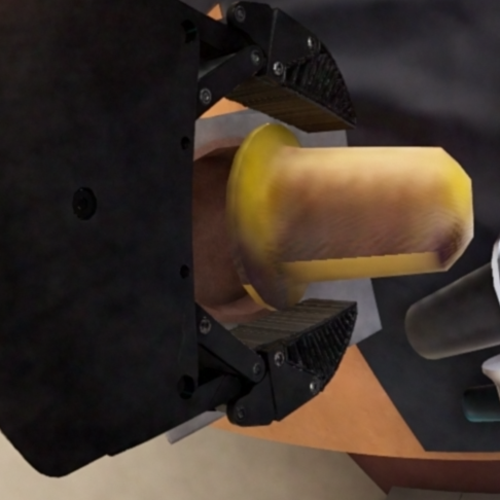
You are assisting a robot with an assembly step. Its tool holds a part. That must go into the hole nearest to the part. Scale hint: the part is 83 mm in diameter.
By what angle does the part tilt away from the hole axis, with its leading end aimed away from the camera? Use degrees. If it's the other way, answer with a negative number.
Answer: -32
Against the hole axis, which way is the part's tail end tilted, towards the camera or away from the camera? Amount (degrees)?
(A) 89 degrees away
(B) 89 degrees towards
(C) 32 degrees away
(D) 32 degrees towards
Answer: C
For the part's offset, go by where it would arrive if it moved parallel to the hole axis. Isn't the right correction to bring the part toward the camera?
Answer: Yes
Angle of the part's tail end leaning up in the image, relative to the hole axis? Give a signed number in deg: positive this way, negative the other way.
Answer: 0
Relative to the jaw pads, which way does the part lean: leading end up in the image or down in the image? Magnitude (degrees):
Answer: Down, 2 degrees
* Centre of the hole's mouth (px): [241, 230]
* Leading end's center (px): [276, 217]
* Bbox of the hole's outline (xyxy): [165, 145, 306, 314]
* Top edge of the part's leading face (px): [275, 125]
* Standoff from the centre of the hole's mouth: 29.6 mm
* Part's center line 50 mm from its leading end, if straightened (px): [341, 212]
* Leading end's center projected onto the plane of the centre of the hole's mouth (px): [249, 218]
